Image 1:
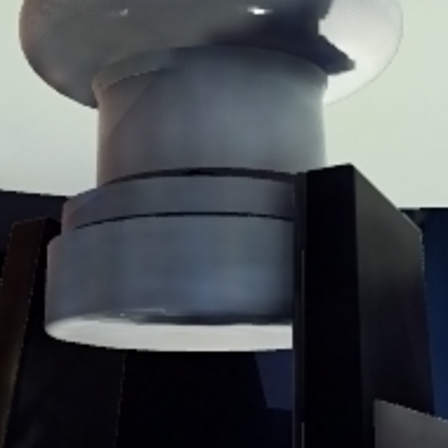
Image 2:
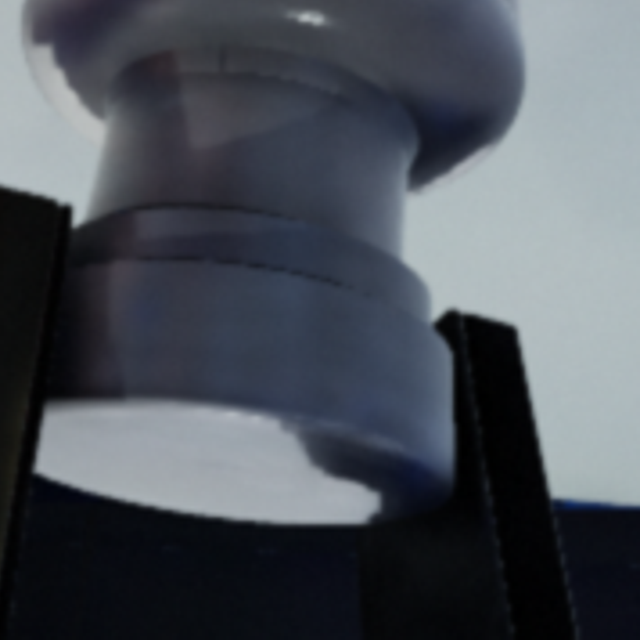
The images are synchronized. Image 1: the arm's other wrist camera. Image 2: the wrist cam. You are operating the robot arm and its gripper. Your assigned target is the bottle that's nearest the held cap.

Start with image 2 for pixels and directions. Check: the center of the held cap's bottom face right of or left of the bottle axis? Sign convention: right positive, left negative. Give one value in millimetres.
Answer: 0
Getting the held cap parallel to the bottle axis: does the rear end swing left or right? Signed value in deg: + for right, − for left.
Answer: -1.8
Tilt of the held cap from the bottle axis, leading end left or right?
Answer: Left
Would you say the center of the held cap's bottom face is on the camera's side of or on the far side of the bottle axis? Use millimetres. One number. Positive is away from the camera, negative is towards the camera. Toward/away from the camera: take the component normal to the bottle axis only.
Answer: -3
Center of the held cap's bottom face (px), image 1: [197, 211]
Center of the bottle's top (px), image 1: [211, 195]
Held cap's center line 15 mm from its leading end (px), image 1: [200, 330]
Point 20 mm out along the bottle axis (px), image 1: [215, 352]
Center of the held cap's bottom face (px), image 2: [237, 290]
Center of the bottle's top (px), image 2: [237, 273]
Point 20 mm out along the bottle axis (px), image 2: [204, 502]
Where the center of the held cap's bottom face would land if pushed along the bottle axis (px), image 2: [241, 264]
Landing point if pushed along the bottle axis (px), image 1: [197, 192]
